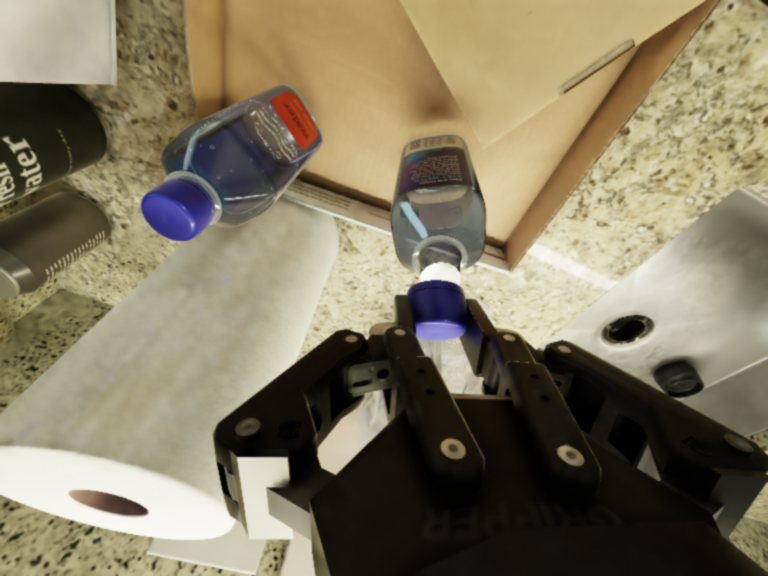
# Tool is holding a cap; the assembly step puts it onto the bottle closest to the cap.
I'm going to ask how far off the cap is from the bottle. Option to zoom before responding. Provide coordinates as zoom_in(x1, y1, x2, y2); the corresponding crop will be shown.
zoom_in(360, 240, 500, 380)
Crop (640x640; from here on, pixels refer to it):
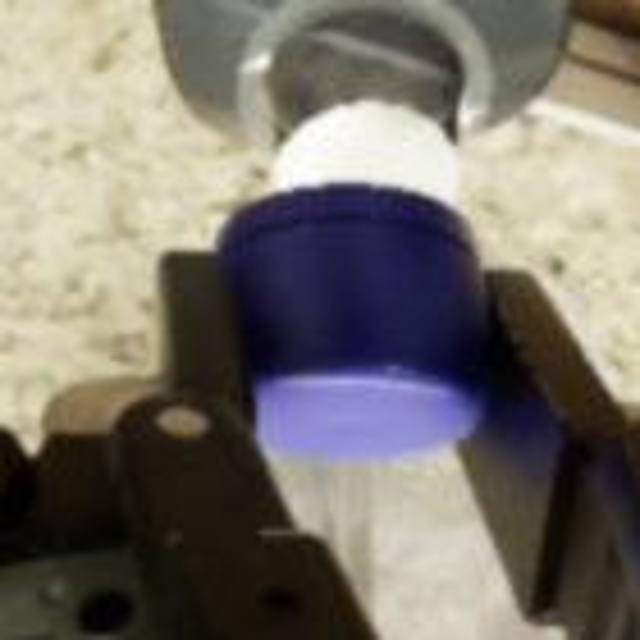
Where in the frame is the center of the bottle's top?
(366, 178)
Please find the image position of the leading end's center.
(343, 239)
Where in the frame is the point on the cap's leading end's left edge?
(214, 242)
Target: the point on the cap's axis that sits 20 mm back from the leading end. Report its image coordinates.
(346, 408)
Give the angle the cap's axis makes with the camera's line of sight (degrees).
64 degrees
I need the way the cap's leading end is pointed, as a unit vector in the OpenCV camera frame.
[0.05, -0.89, 0.44]
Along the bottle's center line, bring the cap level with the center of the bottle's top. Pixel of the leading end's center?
(341, 153)
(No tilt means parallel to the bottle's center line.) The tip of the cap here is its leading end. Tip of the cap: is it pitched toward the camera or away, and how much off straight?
Toward, 23°
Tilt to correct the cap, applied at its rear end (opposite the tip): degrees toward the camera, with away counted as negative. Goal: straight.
23°
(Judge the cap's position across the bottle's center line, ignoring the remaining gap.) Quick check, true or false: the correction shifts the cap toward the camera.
False
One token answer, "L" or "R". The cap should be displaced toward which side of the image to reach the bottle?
R
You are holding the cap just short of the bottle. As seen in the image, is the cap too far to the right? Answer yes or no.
No
